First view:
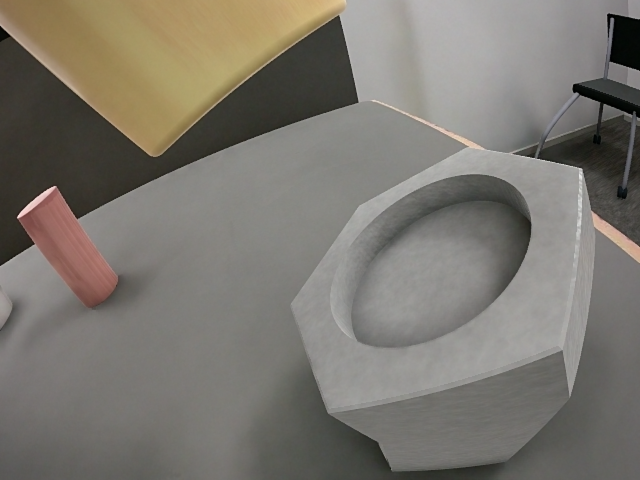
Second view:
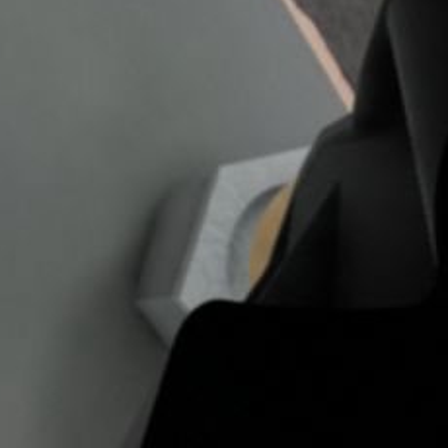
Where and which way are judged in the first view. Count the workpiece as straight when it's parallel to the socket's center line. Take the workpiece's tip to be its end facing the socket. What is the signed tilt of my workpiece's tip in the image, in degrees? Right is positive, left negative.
-2°

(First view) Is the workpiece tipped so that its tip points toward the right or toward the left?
Its tip points toward the left.

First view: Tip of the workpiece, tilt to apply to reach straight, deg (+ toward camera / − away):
5°

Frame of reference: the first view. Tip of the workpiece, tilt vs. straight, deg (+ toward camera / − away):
-5°

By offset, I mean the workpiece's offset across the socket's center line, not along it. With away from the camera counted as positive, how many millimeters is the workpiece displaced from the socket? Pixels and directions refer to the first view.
3.2 mm

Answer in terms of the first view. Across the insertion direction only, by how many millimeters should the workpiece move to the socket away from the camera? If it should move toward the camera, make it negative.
-3.2 mm

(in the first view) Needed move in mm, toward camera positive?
3.2 mm

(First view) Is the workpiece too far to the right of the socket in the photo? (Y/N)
N

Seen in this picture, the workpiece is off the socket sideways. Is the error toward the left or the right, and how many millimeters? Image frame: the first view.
Toward the left, 8.2 mm

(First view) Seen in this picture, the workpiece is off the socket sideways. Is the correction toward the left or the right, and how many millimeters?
Toward the right, 8.2 mm
